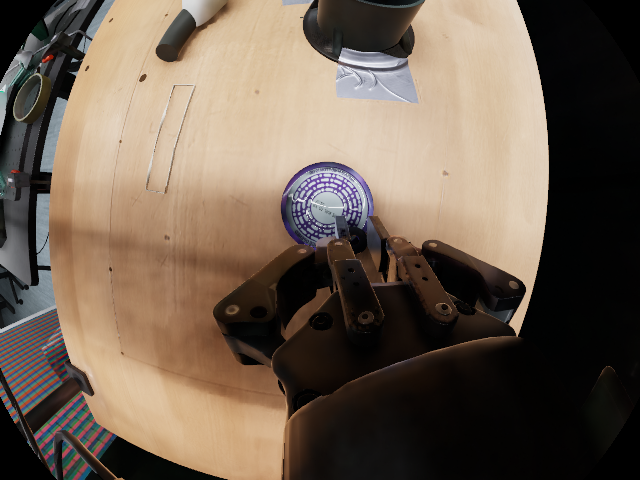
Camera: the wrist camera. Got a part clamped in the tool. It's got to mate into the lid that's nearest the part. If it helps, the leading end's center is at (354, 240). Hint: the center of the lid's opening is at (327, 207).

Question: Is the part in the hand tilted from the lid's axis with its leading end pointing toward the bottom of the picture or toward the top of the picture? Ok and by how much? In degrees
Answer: Unclear from this view: somewhere between 20 deg up and 60 deg down. A closer look or another angle would help.

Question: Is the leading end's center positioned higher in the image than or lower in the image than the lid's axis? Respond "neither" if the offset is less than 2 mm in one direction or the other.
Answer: lower

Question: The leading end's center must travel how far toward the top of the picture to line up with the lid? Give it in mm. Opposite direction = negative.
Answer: 23.0

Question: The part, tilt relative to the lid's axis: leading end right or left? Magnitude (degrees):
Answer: Hard to tell from this view: probably between 10 deg left and 69 deg right. A closer look or another angle would help.
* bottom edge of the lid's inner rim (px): (327, 249)
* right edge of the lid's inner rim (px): (368, 208)
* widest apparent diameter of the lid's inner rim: 83 px
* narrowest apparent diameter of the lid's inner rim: 82 px
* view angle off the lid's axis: 3 deg
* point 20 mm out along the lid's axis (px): (329, 207)
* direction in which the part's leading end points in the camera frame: [0.00, 0.31, 0.95]
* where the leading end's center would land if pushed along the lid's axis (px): (352, 240)
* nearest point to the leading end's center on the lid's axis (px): (328, 207)
